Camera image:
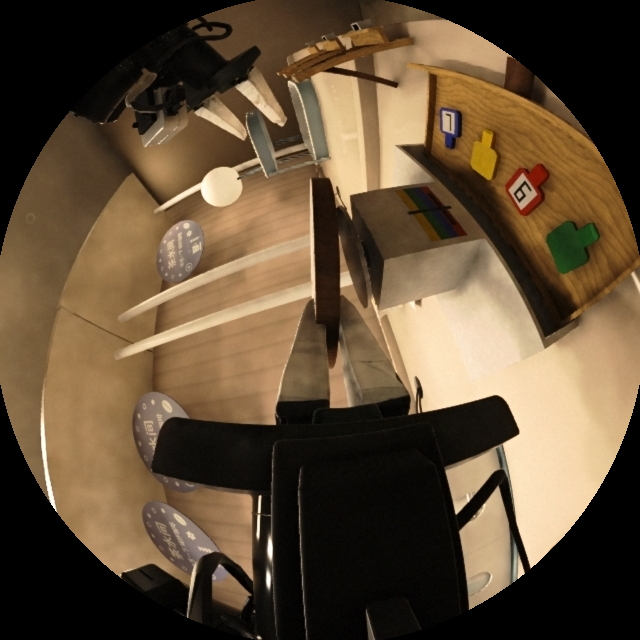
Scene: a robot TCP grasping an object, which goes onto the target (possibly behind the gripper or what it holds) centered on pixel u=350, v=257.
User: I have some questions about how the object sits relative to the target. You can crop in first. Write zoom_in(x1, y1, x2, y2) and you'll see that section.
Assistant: zoom_in(150, 150, 460, 460)
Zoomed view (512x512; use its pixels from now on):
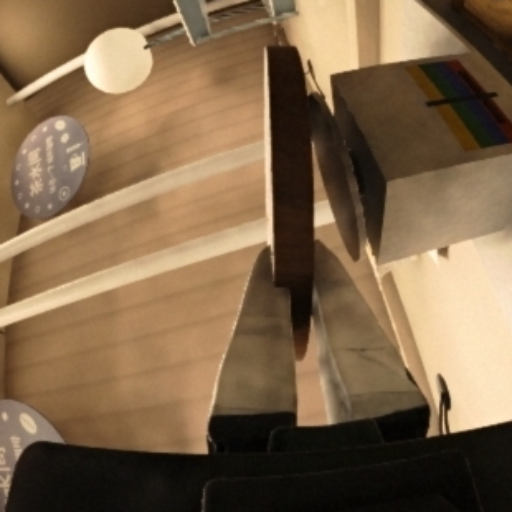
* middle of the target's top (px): [331, 178]
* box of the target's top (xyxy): [306, 93, 359, 262]
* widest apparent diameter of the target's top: 175 px
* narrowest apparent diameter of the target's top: 24 px
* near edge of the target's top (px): [345, 172]
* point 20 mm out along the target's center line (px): [287, 190]
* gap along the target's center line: 19.2 mm
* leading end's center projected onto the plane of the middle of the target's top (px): [334, 192]
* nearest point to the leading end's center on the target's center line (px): [289, 189]
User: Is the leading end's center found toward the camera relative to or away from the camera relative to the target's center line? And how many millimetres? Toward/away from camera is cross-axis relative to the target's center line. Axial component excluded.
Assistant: Hard to tell from this view: probably between 19.0 mm toward and 4.0 mm away. A closer look or another angle would help.
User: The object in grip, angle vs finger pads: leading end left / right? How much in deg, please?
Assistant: 90° right
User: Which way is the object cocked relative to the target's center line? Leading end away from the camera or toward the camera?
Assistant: away
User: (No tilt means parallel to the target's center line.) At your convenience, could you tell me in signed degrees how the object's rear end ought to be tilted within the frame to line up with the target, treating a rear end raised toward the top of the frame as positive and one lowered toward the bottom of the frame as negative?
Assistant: -15°
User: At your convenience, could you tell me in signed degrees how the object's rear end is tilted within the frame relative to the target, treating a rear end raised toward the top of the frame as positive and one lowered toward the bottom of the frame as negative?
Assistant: +15°
